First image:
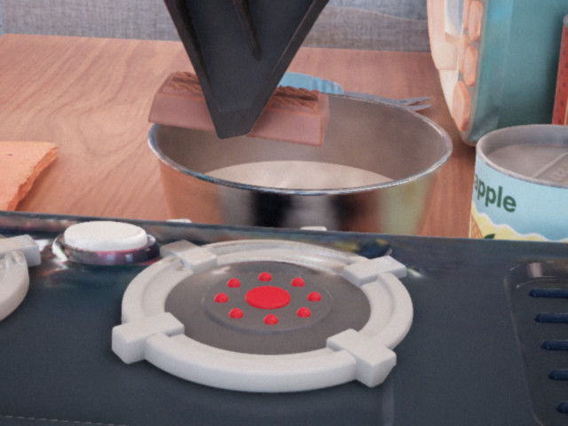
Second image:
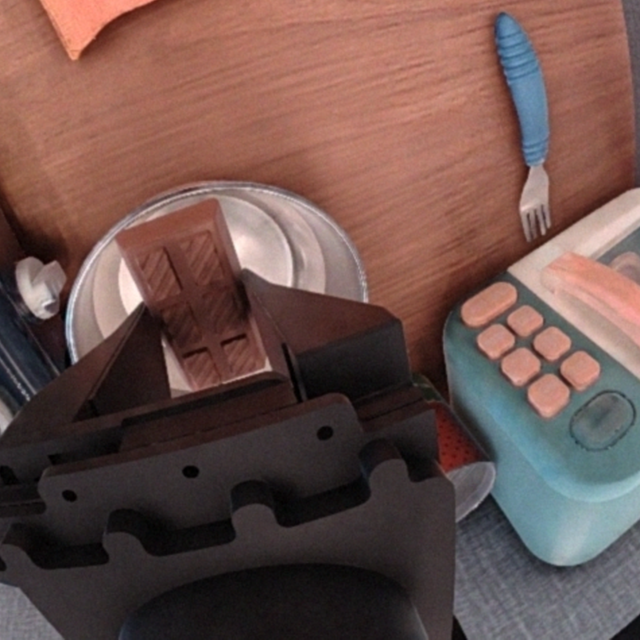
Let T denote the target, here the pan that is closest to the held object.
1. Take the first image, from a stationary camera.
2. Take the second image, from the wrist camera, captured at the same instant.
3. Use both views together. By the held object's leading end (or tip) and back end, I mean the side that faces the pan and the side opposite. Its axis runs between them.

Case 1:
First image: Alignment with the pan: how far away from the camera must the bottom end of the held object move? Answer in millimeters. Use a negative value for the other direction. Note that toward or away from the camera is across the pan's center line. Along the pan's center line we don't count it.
0.3

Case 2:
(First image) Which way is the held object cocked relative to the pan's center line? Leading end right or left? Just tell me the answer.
left

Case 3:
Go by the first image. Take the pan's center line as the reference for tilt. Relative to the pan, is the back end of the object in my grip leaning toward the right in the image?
Yes

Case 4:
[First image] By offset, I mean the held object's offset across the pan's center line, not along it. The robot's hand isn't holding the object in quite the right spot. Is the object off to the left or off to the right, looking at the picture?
It's off to the left.

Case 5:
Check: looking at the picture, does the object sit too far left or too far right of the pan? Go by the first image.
Too far left

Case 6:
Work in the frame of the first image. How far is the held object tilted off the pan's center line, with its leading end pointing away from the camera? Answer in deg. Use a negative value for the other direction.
1.5

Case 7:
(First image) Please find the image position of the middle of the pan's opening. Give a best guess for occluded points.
(300, 134)

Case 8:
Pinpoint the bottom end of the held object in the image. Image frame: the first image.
(240, 120)

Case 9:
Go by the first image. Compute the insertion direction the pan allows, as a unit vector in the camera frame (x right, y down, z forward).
[-0.02, 0.92, 0.39]

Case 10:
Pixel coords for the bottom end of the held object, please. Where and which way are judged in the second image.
(198, 298)

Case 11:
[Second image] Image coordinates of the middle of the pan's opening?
(224, 337)

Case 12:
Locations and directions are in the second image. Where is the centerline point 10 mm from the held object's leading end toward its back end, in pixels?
(202, 315)

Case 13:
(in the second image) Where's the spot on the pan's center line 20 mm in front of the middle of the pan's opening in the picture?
(234, 369)

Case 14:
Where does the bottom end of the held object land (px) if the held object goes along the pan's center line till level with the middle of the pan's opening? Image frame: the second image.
(196, 290)

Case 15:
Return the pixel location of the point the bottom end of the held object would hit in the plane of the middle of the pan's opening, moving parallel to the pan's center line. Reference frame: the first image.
(240, 133)
